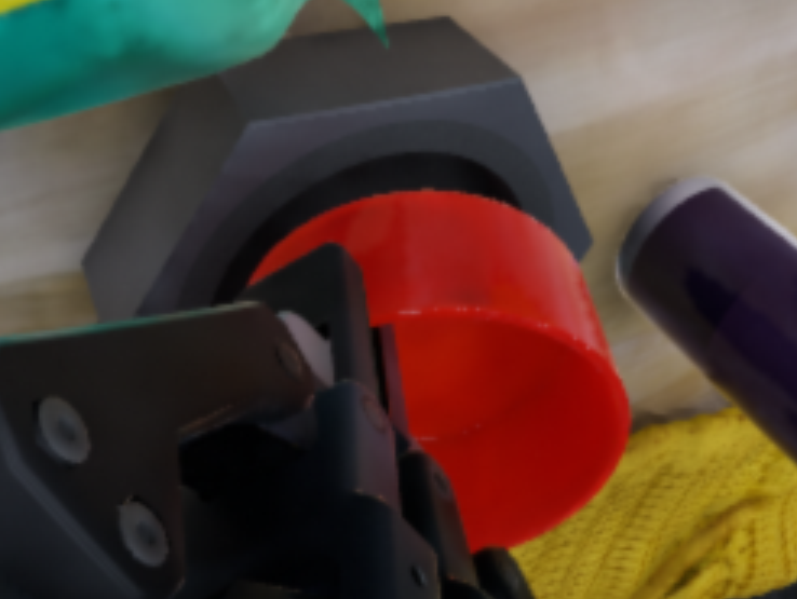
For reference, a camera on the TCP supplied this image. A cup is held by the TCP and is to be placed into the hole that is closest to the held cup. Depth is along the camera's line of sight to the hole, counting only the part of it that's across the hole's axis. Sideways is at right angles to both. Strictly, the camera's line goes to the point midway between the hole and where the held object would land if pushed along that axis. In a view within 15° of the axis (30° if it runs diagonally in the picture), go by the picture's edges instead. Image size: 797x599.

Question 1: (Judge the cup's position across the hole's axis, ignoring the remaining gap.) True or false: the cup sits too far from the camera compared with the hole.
False
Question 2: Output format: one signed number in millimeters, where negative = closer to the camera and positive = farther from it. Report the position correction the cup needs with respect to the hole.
8.0
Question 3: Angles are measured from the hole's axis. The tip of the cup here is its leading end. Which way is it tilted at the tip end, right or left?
right
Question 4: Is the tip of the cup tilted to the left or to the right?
The tip is tilted to the right.
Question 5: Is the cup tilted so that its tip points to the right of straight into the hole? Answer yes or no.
yes
